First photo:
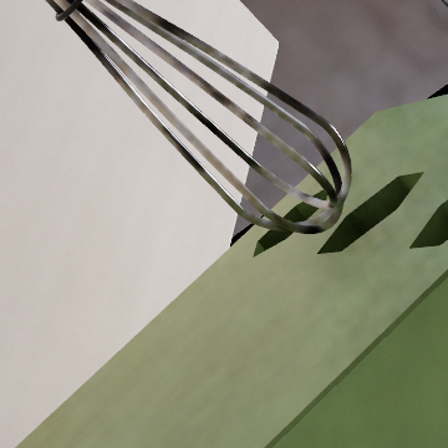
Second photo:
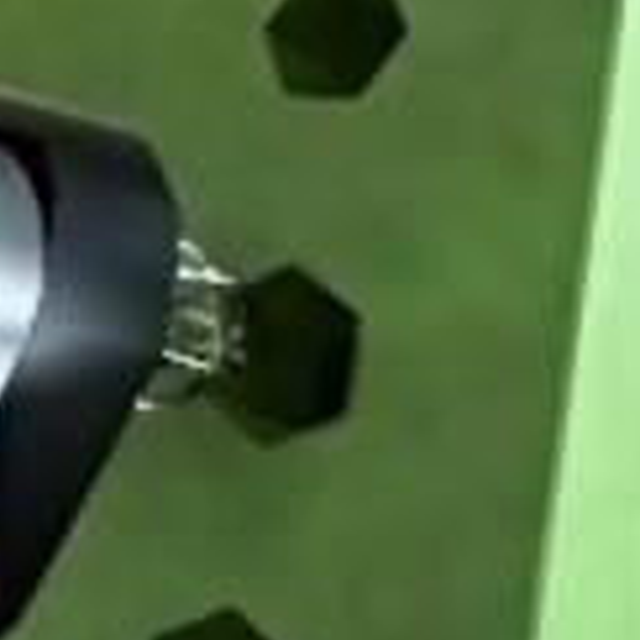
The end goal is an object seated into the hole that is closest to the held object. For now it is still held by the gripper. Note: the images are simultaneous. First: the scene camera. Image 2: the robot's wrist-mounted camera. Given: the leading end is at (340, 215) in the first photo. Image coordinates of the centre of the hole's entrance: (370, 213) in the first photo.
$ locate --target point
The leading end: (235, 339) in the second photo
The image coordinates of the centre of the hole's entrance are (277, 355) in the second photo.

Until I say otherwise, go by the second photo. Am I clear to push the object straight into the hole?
No. Swing the object's back end 6.1 degrees toward the top of the picture and 10.2 degrees toward the viewer, pivoting on its leading end. Move the object 3.5 mm toward the viewer. Then slide it straight in.
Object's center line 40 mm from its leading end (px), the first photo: (123, 34)
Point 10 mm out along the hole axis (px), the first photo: (326, 159)
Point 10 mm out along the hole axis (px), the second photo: (223, 332)
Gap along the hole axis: 2.6 mm
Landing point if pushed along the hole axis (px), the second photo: (249, 345)
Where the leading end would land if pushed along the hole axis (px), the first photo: (351, 229)
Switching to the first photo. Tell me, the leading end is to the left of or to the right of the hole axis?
Left
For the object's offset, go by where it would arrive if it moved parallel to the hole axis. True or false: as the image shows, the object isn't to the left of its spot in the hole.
False
